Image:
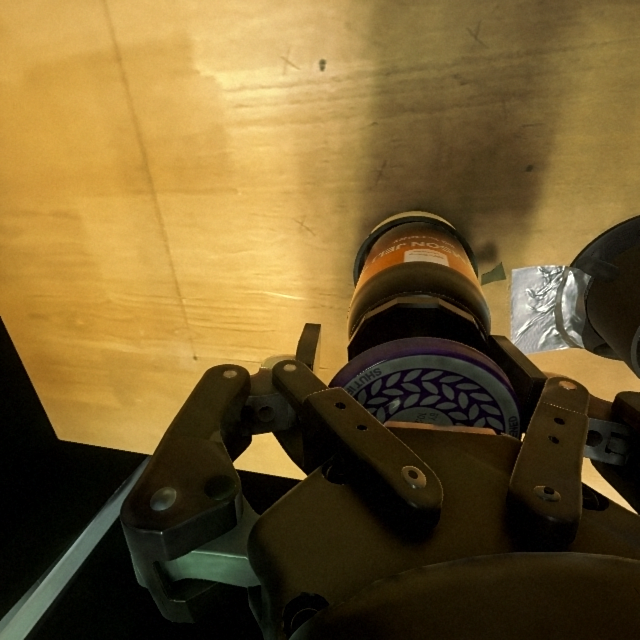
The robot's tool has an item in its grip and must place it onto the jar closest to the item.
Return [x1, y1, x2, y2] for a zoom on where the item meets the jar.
[230, 230, 590, 590]
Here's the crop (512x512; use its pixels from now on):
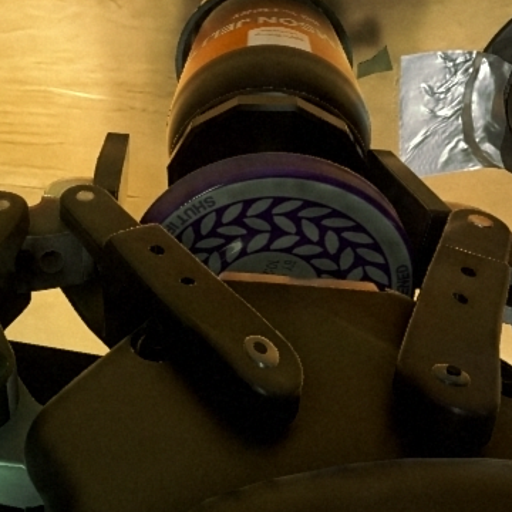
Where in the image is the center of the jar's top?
(264, 193)
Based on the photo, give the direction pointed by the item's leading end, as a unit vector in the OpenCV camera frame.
[0.07, -0.41, 0.91]
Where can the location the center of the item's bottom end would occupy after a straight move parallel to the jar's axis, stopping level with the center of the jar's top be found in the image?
(262, 194)
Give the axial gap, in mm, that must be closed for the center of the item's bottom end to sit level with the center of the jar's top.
35 mm
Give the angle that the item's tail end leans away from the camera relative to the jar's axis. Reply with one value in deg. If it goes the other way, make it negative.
-1
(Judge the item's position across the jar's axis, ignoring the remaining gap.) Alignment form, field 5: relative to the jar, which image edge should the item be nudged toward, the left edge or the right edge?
Right edge
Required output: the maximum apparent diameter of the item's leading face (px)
282 px
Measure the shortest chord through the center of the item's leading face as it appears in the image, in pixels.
220 px
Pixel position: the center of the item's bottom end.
(262, 273)
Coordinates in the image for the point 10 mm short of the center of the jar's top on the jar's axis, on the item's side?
(265, 213)
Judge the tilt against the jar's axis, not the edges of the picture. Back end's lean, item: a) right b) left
a
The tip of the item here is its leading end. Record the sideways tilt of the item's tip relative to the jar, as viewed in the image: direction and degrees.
Left, 9°
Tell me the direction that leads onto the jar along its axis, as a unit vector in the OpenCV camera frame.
[0.22, -0.44, 0.87]
